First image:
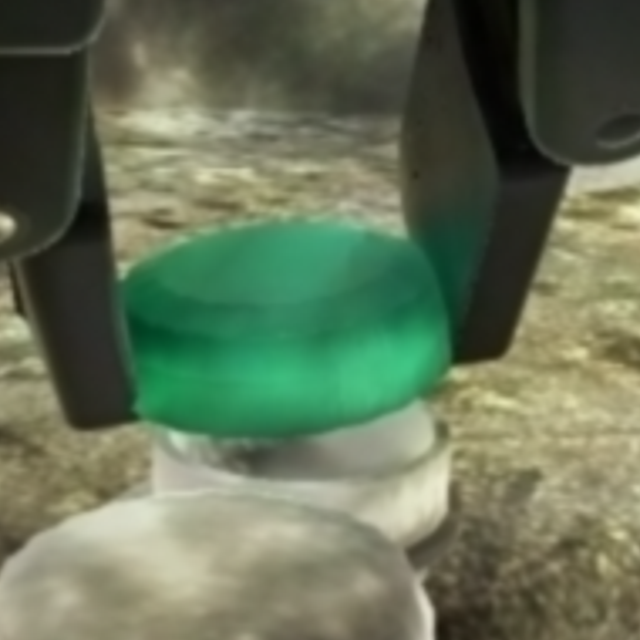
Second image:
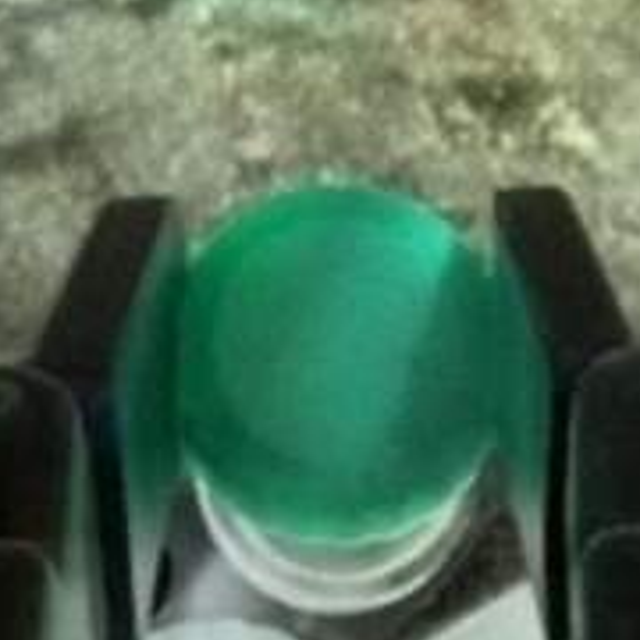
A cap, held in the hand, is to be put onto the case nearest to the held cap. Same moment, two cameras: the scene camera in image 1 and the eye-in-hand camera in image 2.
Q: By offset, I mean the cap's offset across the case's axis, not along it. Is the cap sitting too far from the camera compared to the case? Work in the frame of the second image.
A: Yes

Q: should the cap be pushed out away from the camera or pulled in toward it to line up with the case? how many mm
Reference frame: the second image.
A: pulled in toward the camera, 5.1 mm

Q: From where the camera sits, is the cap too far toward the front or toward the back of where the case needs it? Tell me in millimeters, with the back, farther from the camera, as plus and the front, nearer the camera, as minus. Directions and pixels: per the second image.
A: +5.1 mm

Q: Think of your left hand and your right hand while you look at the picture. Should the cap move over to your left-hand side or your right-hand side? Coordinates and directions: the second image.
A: It should move over to the right-hand side.

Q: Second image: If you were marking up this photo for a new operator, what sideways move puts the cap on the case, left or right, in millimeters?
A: Right, 2.9 mm

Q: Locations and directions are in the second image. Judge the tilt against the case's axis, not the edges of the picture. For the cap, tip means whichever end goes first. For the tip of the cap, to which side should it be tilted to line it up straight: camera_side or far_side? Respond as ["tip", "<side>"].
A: ["tip", "camera_side"]

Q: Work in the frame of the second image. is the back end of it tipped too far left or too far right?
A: left

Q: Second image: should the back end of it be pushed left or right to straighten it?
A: right
